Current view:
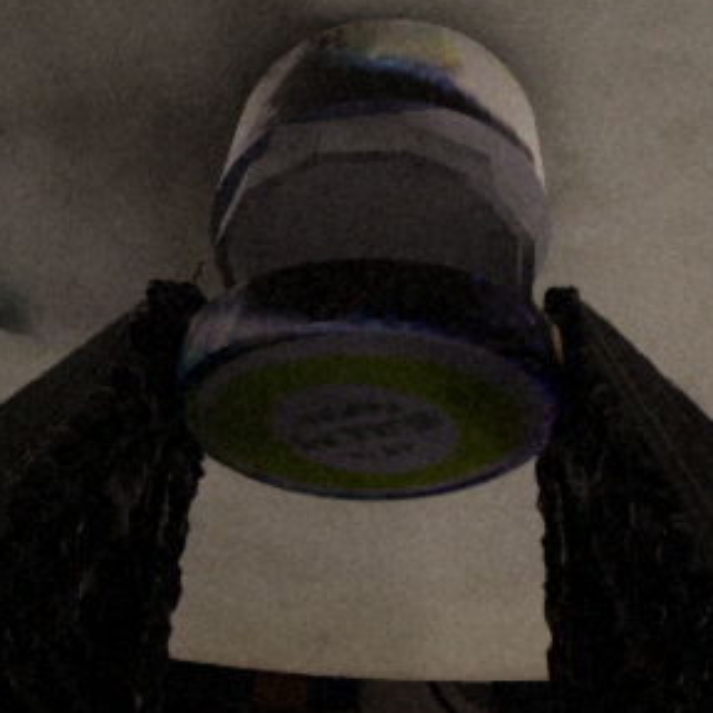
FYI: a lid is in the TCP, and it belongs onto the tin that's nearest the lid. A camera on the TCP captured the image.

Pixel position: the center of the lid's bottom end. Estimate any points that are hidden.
(368, 373)
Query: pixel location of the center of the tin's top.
(375, 278)
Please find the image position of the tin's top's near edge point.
(384, 148)
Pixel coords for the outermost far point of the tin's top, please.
(367, 380)
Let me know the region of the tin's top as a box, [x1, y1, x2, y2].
[218, 150, 536, 378]
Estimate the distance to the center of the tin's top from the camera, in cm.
9.8 cm
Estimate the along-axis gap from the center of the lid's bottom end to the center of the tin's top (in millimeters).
8.7
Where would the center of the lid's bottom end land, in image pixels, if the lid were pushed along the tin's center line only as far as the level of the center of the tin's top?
(373, 315)
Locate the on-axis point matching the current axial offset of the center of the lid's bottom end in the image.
(370, 338)
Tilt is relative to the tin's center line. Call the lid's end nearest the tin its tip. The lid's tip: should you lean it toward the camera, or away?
away
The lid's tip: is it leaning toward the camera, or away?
toward
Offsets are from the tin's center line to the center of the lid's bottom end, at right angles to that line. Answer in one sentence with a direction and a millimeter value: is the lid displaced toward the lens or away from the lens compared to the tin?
It is displaced 5.8 mm away from the lens.
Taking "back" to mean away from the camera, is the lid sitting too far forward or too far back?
too far back
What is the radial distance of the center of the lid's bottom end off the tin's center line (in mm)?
5.8
